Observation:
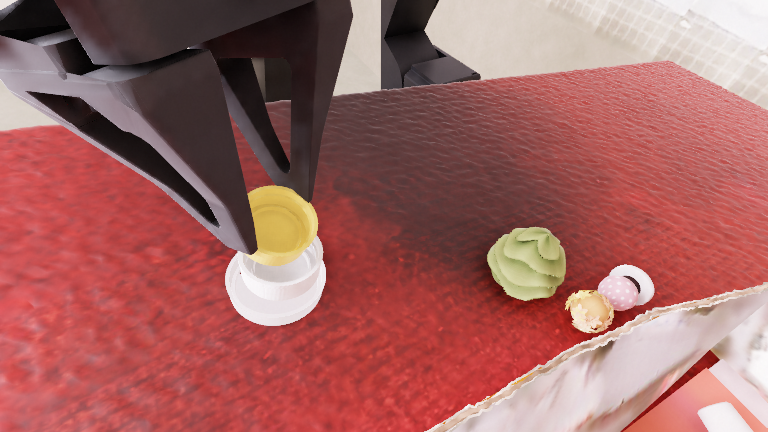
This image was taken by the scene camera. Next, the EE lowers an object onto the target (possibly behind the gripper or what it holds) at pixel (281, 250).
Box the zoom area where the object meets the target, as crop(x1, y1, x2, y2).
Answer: crop(180, 160, 360, 340)
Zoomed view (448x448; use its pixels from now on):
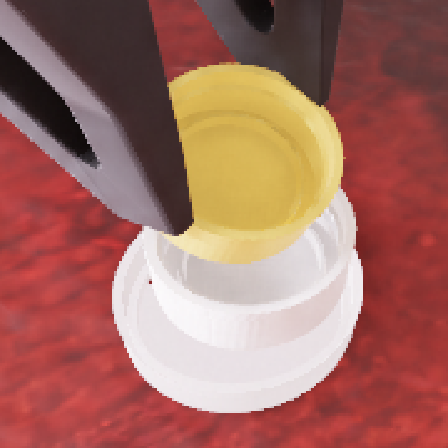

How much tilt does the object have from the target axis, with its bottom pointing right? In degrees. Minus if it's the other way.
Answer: -11

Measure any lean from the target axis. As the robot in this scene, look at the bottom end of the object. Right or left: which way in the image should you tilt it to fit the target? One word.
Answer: right

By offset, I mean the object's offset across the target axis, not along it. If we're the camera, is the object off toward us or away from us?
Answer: away from us

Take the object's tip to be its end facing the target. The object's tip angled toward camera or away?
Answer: away

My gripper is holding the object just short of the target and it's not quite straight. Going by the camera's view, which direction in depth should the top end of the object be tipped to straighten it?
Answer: Away from the camera
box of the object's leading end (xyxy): [136, 108, 317, 266]
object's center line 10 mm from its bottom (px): (242, 156)
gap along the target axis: 4.2 mm
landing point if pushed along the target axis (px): (231, 199)
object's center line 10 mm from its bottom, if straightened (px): (229, 143)
